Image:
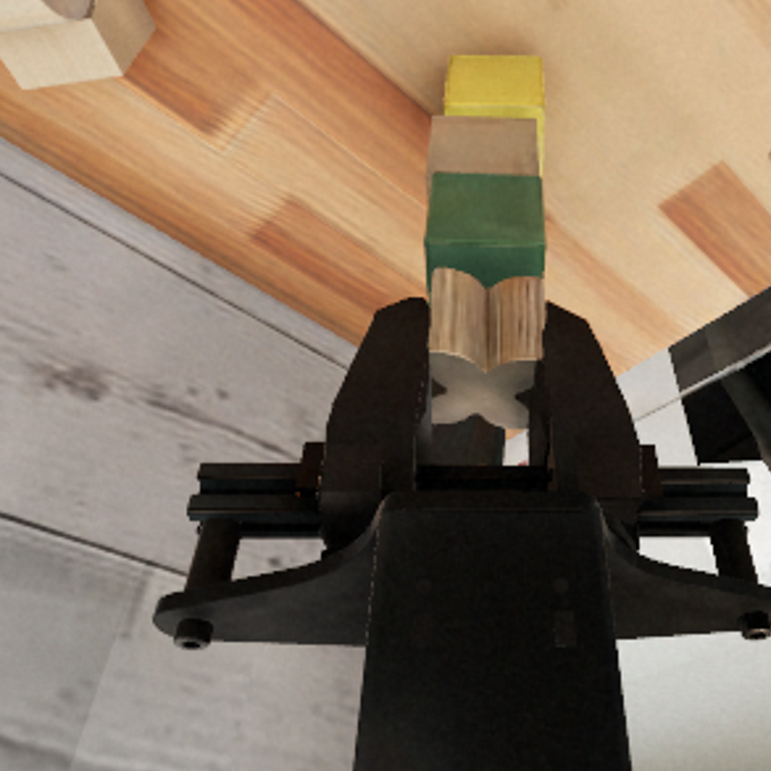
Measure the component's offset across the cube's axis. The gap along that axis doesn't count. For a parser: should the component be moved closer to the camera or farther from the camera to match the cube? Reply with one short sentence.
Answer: It should be moved farther from the camera.
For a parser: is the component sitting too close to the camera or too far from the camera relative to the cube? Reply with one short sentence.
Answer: It is too close to the camera.
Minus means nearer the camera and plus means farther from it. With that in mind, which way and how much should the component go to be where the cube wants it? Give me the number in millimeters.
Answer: +5.6 mm
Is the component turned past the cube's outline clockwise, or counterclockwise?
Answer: clockwise
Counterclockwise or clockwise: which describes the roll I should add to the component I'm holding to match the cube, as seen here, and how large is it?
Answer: Counterclockwise, 6°.
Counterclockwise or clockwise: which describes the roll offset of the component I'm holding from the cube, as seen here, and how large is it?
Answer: Clockwise, 6°.
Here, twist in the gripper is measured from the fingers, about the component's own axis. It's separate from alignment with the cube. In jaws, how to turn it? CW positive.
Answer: -4°
